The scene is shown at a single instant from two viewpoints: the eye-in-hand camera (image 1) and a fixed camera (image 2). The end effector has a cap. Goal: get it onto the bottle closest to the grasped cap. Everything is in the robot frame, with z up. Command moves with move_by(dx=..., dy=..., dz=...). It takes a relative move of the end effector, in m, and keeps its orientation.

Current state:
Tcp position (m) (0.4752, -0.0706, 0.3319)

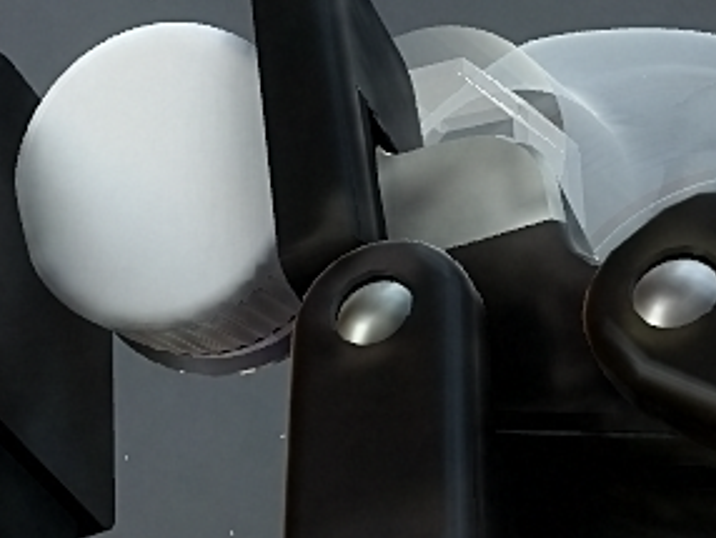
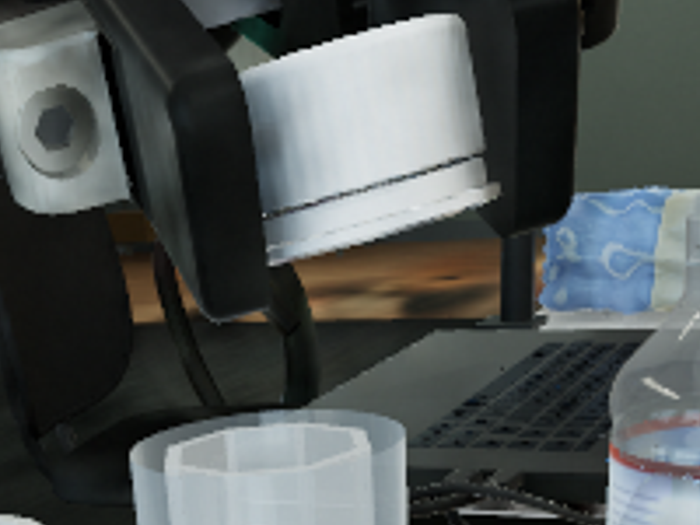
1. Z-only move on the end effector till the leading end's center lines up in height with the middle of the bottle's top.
move_by(dx=0.0000, dy=0.0000, dz=-0.0178)
